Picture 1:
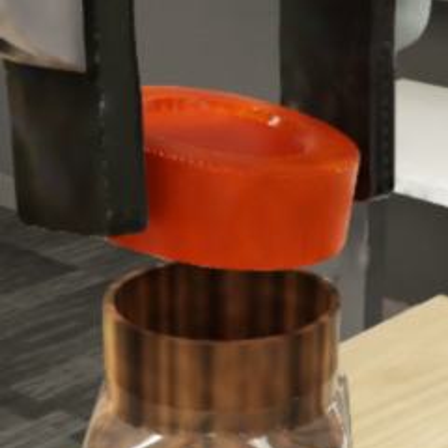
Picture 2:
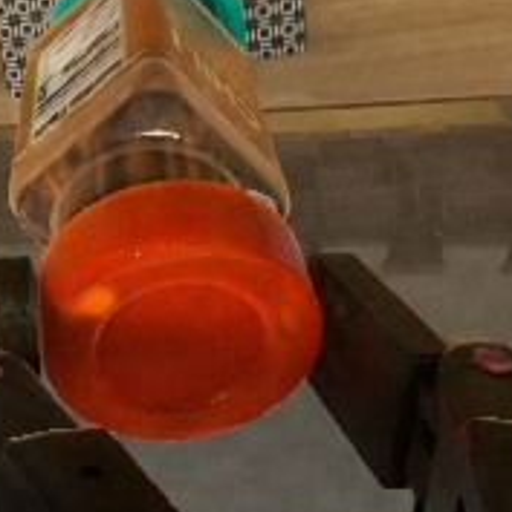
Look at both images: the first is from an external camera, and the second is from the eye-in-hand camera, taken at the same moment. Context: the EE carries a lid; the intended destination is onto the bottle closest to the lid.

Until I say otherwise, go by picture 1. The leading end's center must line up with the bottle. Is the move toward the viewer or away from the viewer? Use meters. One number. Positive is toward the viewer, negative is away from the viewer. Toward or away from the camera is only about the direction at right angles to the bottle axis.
0.005
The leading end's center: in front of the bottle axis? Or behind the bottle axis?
Behind
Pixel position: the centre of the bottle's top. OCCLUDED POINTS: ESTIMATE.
(222, 297)
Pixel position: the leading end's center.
(207, 216)
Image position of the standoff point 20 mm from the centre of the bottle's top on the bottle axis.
(222, 178)
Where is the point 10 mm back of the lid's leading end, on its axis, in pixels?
(217, 157)
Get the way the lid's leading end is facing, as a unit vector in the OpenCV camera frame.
[-0.22, 0.92, 0.33]
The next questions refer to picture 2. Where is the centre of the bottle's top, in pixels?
(152, 271)
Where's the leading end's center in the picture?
(166, 287)
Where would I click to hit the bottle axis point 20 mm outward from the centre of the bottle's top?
(158, 339)
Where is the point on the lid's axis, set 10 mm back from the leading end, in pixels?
(175, 328)
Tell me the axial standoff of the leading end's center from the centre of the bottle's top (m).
0.012
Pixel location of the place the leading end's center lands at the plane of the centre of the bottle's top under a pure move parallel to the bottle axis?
(161, 248)
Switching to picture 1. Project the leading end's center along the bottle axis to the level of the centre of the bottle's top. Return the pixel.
(207, 287)
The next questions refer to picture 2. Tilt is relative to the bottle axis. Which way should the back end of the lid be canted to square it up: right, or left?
It should be canted left.
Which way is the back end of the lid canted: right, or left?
It's canted right.
